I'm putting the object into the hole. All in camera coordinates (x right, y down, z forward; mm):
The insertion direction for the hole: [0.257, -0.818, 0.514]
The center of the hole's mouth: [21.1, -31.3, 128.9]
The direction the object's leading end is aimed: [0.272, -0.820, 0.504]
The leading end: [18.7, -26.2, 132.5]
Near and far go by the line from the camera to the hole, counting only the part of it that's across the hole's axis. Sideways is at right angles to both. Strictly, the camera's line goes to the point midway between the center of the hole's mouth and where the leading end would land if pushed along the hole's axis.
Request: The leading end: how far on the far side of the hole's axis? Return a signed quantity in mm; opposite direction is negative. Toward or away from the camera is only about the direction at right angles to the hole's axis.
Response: 5.9
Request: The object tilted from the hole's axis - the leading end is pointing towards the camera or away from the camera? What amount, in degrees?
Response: 0.6° towards
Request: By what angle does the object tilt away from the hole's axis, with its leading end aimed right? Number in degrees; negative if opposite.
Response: 0.9
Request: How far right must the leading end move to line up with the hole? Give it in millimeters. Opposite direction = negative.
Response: 1.4
